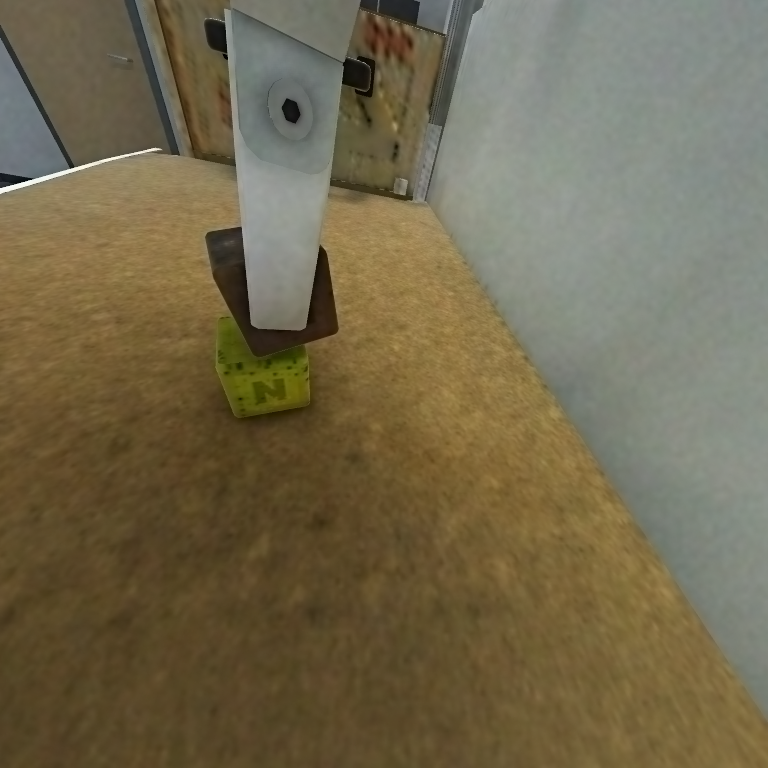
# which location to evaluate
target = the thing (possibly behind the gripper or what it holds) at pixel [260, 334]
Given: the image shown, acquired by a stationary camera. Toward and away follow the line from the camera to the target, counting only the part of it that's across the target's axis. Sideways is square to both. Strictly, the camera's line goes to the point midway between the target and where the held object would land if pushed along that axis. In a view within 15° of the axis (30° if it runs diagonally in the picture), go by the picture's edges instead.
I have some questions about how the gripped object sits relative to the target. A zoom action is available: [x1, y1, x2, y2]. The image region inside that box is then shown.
[150, 240, 370, 460]
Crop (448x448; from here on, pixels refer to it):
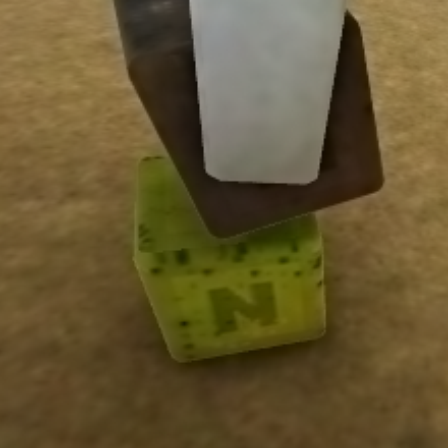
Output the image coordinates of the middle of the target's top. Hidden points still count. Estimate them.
(225, 192)
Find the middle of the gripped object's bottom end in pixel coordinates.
(284, 171)
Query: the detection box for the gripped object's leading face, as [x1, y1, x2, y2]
[188, 113, 388, 247]
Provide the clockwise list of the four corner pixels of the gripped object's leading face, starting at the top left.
(188, 151), (336, 113), (388, 194), (216, 247)
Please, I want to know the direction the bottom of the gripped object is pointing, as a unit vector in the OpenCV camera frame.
[0.00, 0.65, 0.76]
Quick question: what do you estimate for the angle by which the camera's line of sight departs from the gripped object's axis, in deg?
55
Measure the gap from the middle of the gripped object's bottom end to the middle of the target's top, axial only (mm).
5.4
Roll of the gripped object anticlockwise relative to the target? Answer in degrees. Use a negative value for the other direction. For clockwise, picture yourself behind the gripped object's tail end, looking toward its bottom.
6
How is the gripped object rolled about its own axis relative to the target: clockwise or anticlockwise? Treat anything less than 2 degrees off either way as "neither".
anticlockwise
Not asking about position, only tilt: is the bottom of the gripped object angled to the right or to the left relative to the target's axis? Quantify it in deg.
10 degrees right
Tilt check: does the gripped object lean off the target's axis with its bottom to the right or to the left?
right
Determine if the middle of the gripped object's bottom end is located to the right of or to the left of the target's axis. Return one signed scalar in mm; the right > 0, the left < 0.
12.9
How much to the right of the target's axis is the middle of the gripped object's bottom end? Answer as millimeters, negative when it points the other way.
12.9
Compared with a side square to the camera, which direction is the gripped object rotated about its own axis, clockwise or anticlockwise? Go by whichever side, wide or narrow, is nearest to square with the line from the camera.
anticlockwise
